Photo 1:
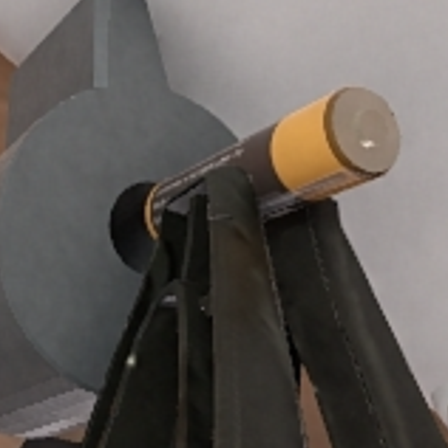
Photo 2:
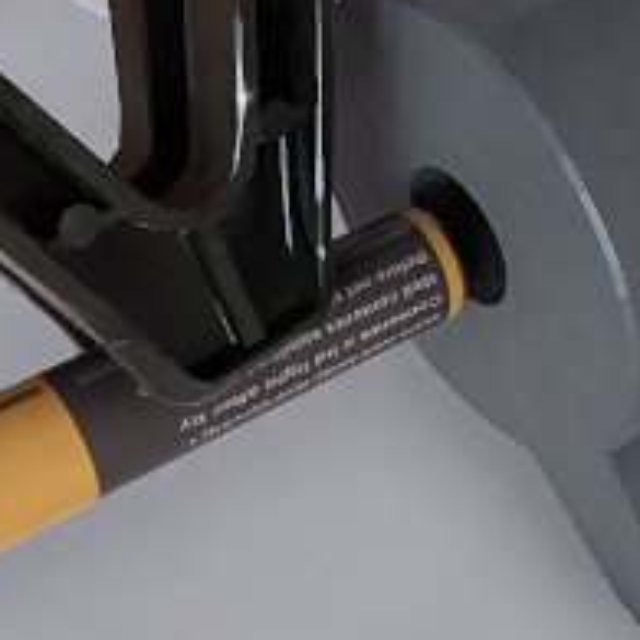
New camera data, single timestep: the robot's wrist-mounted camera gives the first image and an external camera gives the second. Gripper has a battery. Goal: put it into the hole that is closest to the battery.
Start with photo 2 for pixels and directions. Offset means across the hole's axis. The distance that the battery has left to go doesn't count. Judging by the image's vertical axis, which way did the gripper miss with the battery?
Down

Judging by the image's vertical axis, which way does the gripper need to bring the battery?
Up

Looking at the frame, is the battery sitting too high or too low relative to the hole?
Too low

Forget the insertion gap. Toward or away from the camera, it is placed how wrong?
Too far away from the camera

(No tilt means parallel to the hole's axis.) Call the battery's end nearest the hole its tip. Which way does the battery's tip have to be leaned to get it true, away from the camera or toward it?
Toward

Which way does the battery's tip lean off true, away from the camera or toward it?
Away

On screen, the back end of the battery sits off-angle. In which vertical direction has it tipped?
Up
